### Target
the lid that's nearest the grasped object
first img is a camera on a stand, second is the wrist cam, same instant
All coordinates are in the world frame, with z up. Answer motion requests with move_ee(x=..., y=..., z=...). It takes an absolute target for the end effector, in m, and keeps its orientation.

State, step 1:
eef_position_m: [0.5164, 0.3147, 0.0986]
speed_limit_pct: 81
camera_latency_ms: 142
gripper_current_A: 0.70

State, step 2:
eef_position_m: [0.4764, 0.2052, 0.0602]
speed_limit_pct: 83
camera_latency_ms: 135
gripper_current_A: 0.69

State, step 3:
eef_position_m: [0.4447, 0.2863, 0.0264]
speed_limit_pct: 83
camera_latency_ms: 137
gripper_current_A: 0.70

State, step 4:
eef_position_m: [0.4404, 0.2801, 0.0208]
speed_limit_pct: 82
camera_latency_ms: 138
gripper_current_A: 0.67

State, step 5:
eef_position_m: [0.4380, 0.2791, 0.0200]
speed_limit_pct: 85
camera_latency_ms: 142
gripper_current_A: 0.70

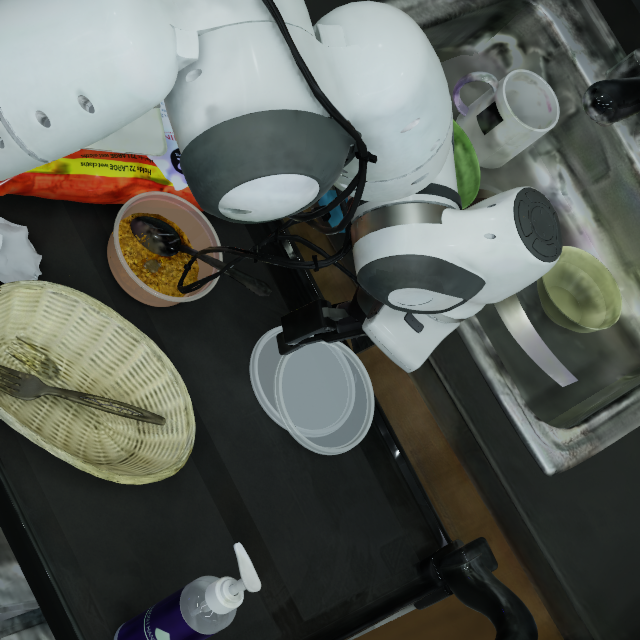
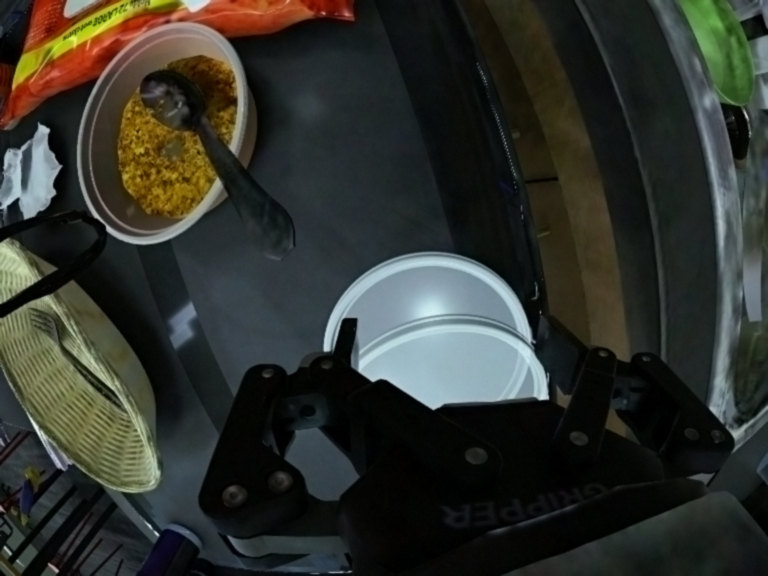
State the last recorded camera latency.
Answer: 142 ms
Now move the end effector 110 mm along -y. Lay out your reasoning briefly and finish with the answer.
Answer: Now at [0.4380, 0.2791, 0.0200]
Move by [0.0000, -0.1100, 0.0000]
x: 0.4380 + 0.0000 = 0.4380
y: 0.2791 - 0.1100 = 0.1691
z: 0.0200 + 0.0000 = 0.0200
Answer: move_ee(x=0.4380, y=0.1691, z=0.0200)
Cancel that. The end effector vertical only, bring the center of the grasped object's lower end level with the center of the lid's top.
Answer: move_ee(x=0.4380, y=0.2791, z=0.0086)
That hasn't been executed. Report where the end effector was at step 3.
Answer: [0.4447, 0.2863, 0.0264]
